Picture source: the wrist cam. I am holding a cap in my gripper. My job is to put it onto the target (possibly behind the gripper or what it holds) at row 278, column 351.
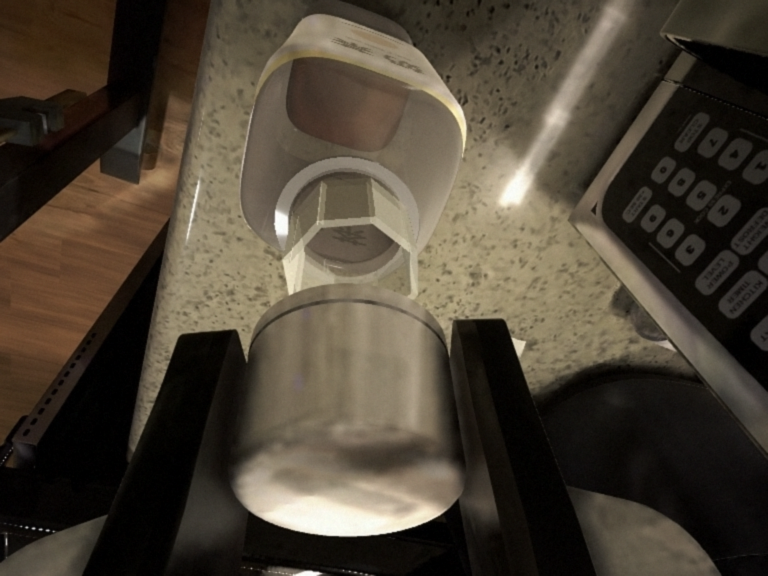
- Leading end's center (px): [349, 353]
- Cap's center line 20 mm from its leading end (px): [348, 472]
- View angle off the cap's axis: 50°
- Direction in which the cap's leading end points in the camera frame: [-0.04, -0.67, 0.74]
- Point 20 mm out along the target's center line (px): [352, 348]
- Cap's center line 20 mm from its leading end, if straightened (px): [350, 459]
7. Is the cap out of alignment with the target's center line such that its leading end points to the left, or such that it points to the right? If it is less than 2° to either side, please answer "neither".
neither
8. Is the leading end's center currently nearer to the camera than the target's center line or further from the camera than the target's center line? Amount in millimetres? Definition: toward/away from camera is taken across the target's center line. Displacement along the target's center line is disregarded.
Further, 2.5 mm
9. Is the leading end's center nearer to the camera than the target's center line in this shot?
No
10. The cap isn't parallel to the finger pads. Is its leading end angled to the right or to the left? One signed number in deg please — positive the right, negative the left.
1
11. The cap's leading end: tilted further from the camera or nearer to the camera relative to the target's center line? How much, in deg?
Nearer, 9°
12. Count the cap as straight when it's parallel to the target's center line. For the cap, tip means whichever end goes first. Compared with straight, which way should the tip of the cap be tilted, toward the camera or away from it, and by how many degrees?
Away from the camera, 9°
